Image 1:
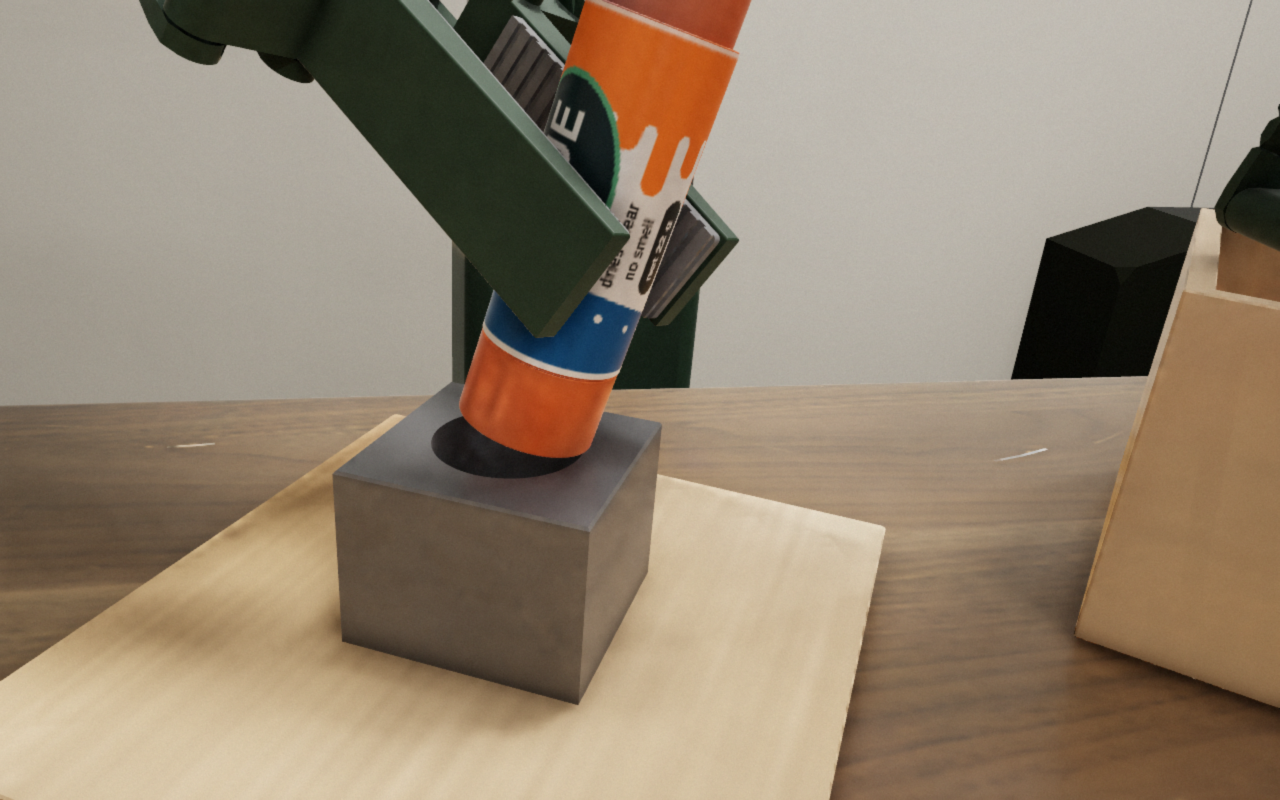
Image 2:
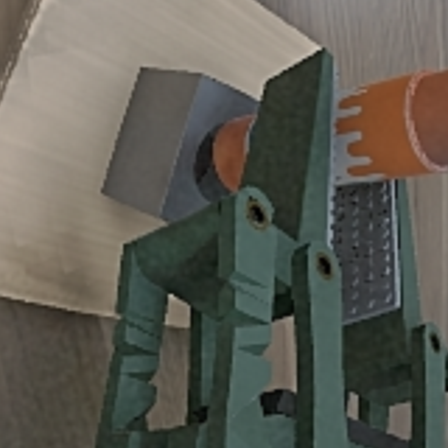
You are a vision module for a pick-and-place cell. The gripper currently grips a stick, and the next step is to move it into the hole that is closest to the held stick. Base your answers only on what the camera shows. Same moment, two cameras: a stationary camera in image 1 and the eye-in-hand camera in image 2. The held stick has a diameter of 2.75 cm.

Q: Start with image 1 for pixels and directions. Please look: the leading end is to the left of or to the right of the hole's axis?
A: right
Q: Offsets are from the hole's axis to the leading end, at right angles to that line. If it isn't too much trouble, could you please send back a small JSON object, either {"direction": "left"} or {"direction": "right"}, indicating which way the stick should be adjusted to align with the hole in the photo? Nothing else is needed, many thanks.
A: {"direction": "left"}
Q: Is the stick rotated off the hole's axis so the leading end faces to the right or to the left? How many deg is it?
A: left, 16°
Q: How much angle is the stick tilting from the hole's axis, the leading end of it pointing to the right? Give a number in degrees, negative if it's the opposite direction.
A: -16
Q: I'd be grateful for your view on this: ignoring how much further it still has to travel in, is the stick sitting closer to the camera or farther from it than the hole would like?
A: closer
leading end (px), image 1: (525, 422)
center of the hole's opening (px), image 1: (508, 441)
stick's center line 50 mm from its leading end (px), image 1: (609, 181)
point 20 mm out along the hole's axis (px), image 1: (511, 349)
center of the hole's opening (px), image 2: (228, 164)
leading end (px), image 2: (243, 156)
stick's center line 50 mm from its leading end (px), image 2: (355, 136)
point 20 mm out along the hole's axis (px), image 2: (268, 174)
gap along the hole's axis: 5.5 mm
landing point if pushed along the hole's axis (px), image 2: (233, 154)
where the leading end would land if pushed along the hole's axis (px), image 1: (524, 447)
